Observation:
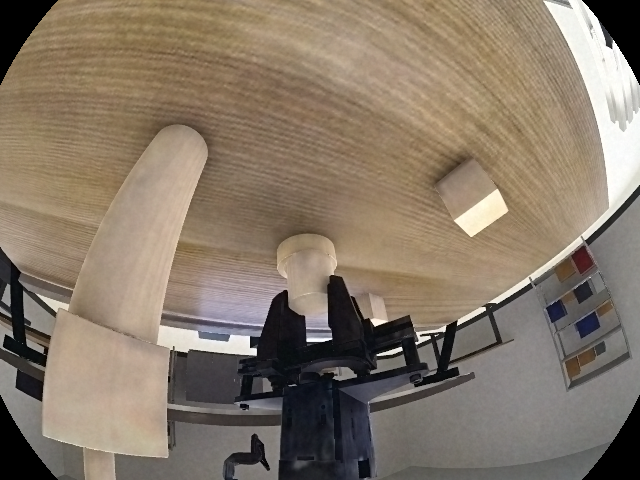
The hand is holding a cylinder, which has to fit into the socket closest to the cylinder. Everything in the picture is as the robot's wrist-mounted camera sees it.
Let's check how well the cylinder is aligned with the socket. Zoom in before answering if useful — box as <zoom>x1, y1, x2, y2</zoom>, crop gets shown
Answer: <zoom>260, 210, 380, 330</zoom>
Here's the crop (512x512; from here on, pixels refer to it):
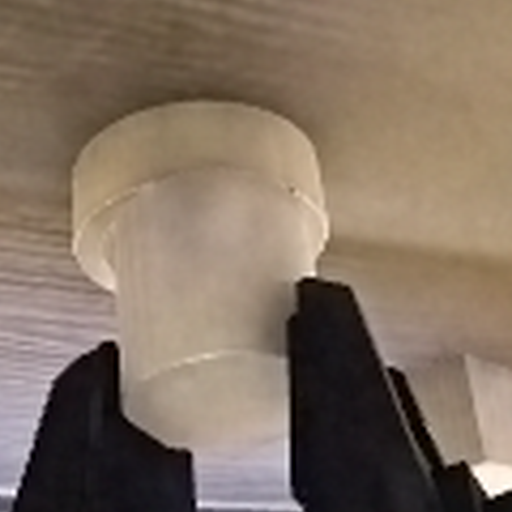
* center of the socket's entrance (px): [201, 249]
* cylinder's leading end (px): [209, 229]
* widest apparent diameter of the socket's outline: 200 px
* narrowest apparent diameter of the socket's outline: 101 px
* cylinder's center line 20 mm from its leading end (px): [222, 340]
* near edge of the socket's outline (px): [196, 193]
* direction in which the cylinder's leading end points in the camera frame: [-0.11, -0.73, 0.67]
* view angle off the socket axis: 60°
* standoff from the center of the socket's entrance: 3.2 mm
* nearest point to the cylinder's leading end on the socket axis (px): [202, 265]
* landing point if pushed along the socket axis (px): [208, 211]
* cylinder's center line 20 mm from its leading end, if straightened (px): [220, 347]
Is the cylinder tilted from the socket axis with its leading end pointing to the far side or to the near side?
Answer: far side
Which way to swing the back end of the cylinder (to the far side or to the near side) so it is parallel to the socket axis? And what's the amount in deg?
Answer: 6° to the far side
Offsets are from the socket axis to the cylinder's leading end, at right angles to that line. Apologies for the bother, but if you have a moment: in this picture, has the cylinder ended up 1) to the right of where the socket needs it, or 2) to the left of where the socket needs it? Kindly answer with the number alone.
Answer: 1
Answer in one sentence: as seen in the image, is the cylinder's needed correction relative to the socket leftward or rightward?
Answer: Its needed correction is leftward.
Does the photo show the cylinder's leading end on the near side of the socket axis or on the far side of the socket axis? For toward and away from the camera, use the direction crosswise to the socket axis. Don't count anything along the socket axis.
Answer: near side
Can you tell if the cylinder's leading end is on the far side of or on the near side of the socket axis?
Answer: near side
